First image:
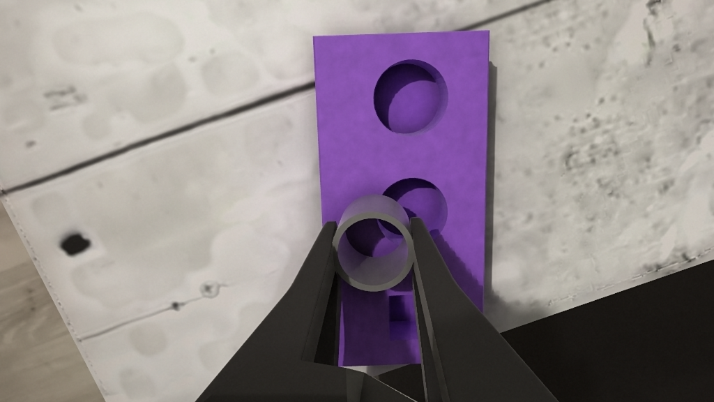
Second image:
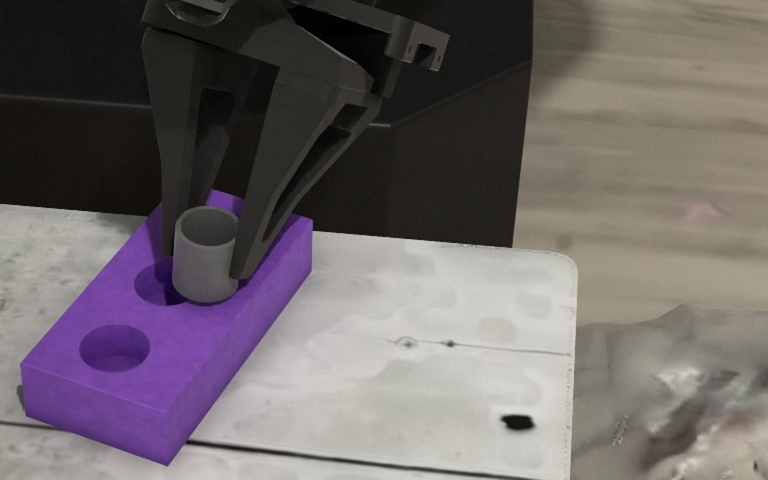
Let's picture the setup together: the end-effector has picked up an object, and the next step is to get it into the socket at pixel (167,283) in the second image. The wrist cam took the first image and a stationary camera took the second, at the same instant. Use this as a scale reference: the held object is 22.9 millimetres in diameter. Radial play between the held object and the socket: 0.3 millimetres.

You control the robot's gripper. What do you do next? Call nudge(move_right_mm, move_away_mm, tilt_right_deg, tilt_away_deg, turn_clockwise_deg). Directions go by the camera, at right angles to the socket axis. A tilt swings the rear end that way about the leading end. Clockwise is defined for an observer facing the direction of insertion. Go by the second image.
nudge(-13.0, 2.7, -4, 2, 0)
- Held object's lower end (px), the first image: (374, 228)
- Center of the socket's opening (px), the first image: (412, 213)
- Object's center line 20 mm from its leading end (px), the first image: (373, 247)
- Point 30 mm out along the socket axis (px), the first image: (426, 238)
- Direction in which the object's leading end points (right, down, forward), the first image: [0.06, -0.21, 0.98]
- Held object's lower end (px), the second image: (205, 280)
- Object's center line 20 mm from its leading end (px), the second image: (208, 236)
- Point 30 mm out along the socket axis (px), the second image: (165, 216)
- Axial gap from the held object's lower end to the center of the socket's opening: 3.2 mm
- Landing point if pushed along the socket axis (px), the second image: (205, 287)
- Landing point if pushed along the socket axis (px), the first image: (374, 226)
